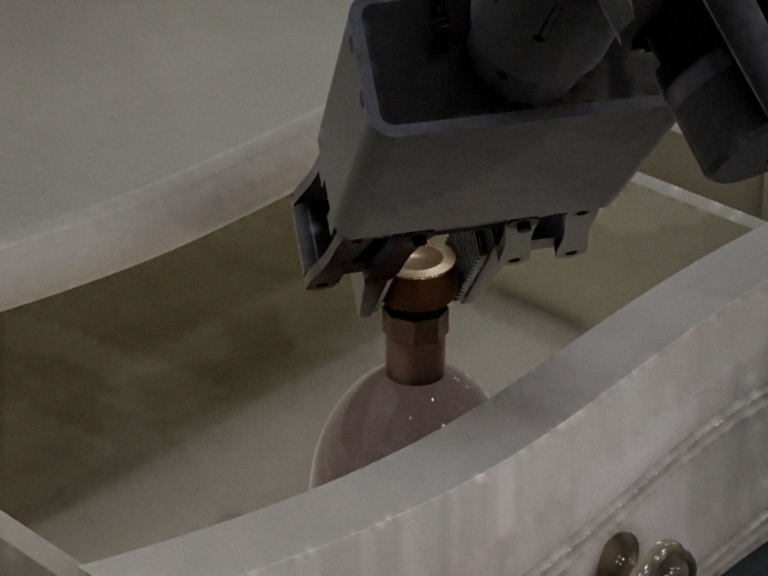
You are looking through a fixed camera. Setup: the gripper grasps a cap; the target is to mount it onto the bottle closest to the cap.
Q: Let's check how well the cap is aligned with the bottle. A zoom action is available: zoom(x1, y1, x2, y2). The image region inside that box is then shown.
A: zoom(340, 240, 460, 360)
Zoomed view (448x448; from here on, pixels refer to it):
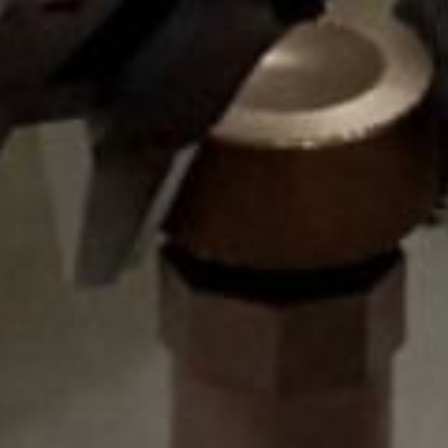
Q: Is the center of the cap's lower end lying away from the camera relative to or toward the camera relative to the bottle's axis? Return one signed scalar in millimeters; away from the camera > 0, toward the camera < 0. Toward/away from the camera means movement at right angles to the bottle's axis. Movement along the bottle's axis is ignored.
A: +5
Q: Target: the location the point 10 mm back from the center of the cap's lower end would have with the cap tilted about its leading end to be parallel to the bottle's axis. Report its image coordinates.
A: (288, 103)
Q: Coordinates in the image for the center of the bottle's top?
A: (281, 250)
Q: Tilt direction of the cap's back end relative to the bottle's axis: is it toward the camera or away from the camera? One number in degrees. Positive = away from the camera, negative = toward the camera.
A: -3
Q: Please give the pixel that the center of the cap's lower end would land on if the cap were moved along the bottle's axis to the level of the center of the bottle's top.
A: (287, 226)
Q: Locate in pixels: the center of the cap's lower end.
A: (287, 195)
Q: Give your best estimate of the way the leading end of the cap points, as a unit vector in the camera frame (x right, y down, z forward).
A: [0.01, 0.86, 0.50]
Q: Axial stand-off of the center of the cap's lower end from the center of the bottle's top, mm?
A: 3 mm
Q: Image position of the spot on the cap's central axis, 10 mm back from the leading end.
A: (287, 106)
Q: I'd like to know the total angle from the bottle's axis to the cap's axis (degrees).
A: 3°
